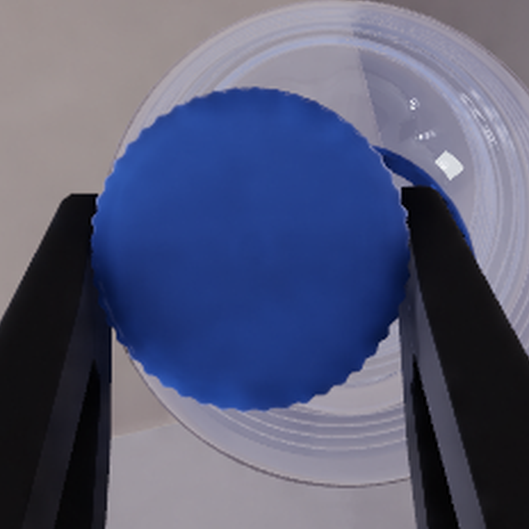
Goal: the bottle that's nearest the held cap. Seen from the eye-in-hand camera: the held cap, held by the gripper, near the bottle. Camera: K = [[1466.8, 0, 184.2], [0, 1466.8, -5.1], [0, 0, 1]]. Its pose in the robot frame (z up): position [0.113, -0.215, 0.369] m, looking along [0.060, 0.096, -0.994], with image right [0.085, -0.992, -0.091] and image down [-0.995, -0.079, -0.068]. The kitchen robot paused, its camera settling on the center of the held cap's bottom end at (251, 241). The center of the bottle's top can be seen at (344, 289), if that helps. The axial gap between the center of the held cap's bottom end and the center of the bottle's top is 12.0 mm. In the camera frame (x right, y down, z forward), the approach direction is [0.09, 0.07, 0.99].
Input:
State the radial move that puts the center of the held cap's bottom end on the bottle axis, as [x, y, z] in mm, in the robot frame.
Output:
[-5.2, -9.5, 0.0]
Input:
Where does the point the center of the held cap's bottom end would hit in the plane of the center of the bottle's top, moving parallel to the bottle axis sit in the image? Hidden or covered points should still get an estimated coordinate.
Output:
(256, 230)
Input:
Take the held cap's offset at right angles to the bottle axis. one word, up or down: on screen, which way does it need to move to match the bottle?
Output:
down
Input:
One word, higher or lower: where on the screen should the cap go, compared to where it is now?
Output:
lower
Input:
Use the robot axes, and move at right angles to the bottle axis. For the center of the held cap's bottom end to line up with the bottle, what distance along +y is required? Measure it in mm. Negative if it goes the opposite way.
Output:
-9.5
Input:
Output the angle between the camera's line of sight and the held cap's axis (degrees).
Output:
3°
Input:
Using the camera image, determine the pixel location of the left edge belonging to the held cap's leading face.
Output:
(99, 240)
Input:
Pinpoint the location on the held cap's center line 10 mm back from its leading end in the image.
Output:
(249, 247)
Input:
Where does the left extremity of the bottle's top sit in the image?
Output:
(220, 287)
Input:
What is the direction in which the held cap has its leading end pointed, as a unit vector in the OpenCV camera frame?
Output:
[0.06, 0.12, 0.99]
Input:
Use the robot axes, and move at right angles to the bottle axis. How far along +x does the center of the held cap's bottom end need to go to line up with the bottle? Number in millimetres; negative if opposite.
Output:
-5.2
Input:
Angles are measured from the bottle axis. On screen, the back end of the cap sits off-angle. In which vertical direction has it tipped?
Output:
Up
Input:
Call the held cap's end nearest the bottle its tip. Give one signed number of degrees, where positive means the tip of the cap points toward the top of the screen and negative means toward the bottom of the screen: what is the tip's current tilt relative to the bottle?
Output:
-3
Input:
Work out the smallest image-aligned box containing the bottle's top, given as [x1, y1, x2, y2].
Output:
[222, 166, 467, 412]
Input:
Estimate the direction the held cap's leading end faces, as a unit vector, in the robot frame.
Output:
[-0.05, 0.03, -1.00]
